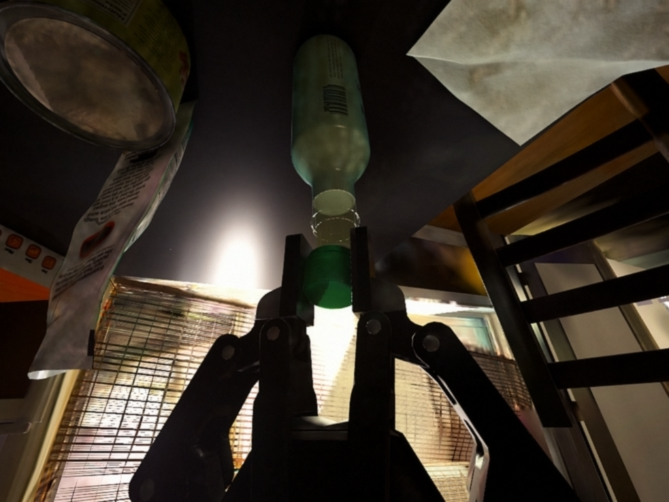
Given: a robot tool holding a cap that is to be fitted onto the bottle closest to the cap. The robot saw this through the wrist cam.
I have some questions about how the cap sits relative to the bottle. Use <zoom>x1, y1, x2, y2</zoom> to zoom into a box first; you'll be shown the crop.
<zoom>280, 210, 380, 310</zoom>
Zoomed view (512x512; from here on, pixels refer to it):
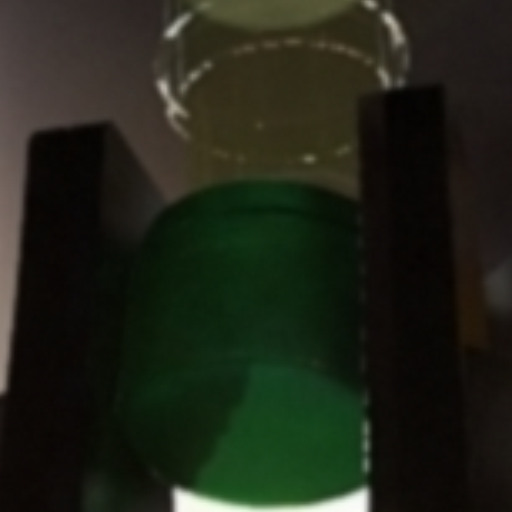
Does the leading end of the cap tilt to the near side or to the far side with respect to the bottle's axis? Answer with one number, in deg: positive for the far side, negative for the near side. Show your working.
If it were straight, the cap would be seen about 64° from end-on
It's seen about 51° from end-on
Its back end leans 64 - 51 = 13° to the near side, so its leading end points to the far side
=> +13
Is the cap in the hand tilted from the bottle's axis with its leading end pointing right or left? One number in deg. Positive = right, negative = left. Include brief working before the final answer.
Leading end at (272, 268)
10 mm back along its center line: (266, 358)
If it were straight, that would be at (278, 370)
The difference has a component of 11.4 px left
At about 11.33 px/mm, that's 11.4 / 11.33 = 1.0 mm
Its back end leans asin(1.0 / 10) = 6° that way, so its leading end points right
=> +6
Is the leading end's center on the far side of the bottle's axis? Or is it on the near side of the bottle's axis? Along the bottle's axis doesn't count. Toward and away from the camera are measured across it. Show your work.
Leading end at (272, 268), bottle at (292, 220)
Gap along the axis ≈ 7.6 mm
Pushed straight on, it lands at (268, 196)
Its miss has a component of 25.6 px to the near side
Scale that way ≈ 4.89 px/mm
Offset = 25.6 / 4.89 = 5.2 mm
=> Near side
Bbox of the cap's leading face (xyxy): [137, 178, 408, 348]
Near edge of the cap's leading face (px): (269, 177)
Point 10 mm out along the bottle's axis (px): (299, 314)
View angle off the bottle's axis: 62°
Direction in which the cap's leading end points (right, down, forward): [0.05, -0.75, 0.65]
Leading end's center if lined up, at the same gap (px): (297, 291)
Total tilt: 14°
